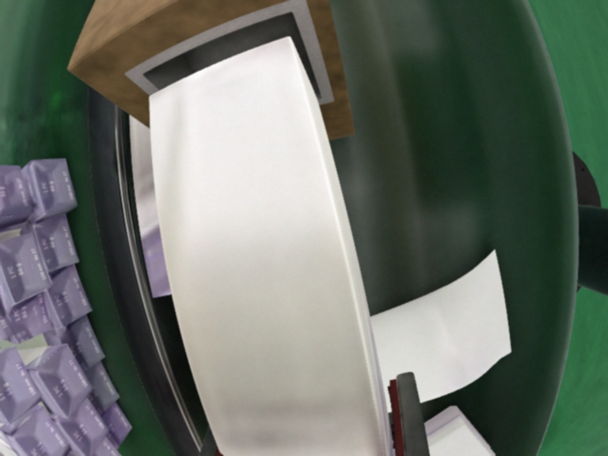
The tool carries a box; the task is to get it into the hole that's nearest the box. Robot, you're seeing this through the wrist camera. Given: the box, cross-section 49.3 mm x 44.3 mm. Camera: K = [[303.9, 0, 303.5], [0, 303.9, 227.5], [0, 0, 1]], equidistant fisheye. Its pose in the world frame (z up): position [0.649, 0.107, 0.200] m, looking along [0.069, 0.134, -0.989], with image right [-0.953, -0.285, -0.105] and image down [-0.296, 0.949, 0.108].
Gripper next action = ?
Swing the box's back end 3 deg to the left and 7 deg nearer to the camera, pivoting on its leading end. Then guide it straight in.

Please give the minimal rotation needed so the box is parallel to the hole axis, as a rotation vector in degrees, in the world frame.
[7, 4, -1]

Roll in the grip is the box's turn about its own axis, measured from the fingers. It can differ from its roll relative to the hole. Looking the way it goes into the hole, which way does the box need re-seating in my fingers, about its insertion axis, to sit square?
Counterclockwise

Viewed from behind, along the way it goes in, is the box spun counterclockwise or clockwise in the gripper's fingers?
clockwise

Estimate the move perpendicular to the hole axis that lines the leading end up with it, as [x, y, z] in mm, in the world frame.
[0.0, 0.1, -0.2]

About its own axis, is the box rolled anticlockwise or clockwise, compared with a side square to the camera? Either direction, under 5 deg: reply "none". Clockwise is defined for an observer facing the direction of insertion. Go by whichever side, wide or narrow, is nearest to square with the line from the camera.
anticlockwise
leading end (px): [241, 95]
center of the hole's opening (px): [240, 83]
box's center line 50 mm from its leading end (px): [267, 231]
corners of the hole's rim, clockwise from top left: [141, 74], [292, 11], [322, 98], [208, 134]
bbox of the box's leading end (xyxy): [148, 35, 317, 136]
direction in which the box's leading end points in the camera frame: [-0.22, -0.97, 0.10]
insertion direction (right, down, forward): [-0.17, -0.96, 0.23]
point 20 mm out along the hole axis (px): [244, 126]
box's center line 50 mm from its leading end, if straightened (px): [257, 229]
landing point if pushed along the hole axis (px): [240, 83]
